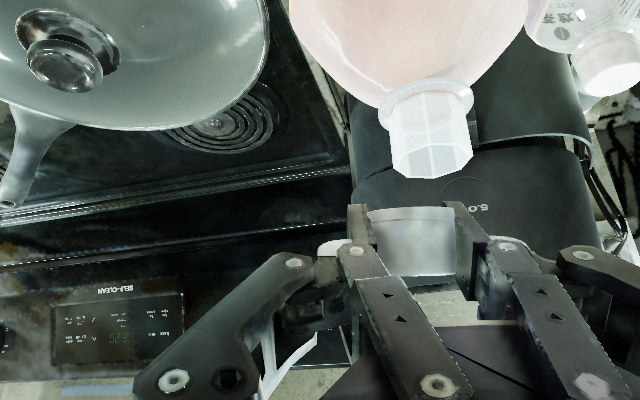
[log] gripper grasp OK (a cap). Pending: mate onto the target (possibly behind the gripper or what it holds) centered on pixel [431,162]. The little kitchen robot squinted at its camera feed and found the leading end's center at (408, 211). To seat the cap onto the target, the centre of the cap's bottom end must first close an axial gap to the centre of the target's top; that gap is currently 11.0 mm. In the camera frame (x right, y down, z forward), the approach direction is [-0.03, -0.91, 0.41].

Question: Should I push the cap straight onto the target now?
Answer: Not yet. Tilt the cap's rear end 4° right and 14° toward the camera, pivoting on its leading end. Shift the cap 10.3 mm right and 14.5 mm toward the camera. Then guide it straight on.
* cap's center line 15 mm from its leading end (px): (411, 252)
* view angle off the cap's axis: 83°
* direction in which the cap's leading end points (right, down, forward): [-0.03, -0.99, 0.16]
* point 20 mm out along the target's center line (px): (440, 216)
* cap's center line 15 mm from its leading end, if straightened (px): (413, 250)
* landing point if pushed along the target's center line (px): (405, 184)
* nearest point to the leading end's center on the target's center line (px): (436, 191)
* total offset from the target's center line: 17.8 mm
